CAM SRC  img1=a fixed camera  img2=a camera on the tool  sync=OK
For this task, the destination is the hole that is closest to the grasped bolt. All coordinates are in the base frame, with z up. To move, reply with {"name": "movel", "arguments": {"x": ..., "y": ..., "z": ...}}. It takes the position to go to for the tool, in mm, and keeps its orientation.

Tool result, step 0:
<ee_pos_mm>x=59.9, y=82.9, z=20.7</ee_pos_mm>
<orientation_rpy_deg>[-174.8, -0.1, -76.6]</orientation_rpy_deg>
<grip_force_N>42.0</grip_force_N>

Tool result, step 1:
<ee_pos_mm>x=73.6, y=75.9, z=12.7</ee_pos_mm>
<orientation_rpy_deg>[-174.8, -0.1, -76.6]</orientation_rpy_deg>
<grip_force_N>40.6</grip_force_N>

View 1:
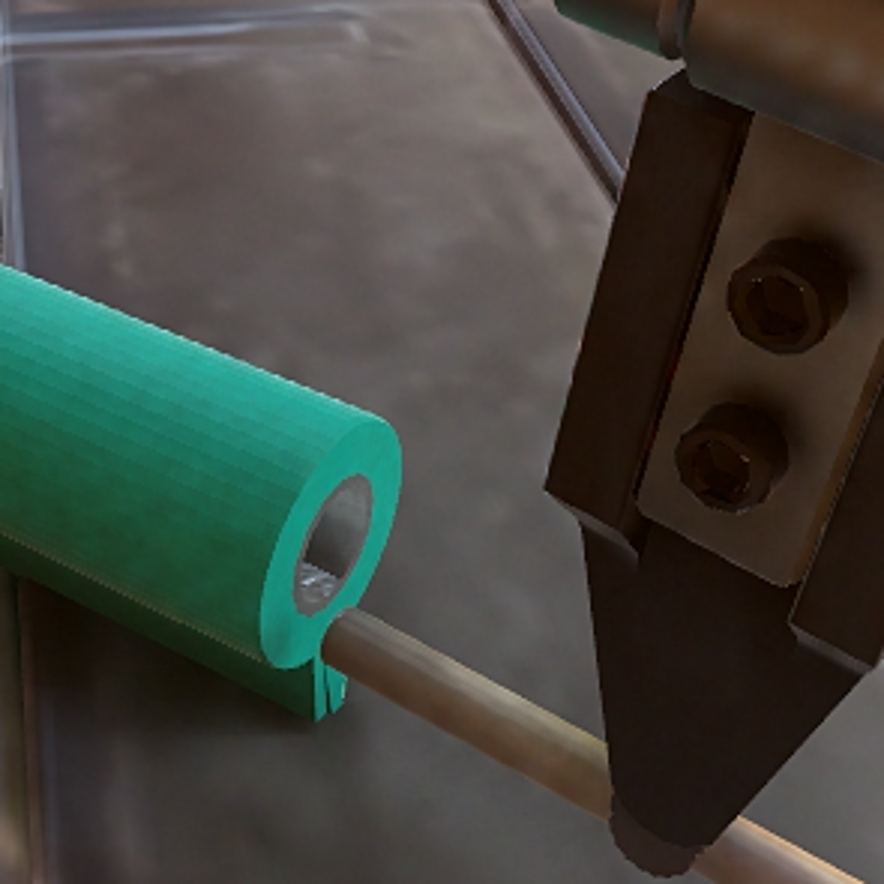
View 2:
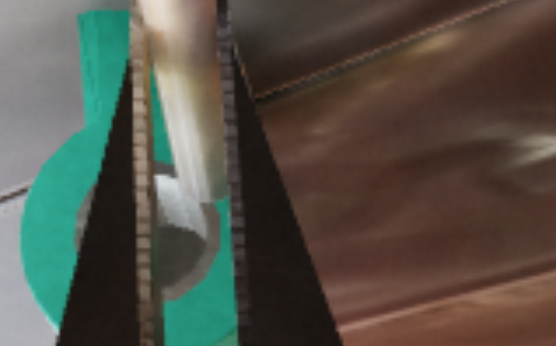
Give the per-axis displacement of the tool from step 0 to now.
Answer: x=13.7, y=-7.0, z=-8.0
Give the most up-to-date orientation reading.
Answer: [-174.8, -0.1, -76.6]
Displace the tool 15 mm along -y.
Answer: {"name": "movel", "arguments": {"x": 73.6, "y": 60.9, "z": 12.7}}
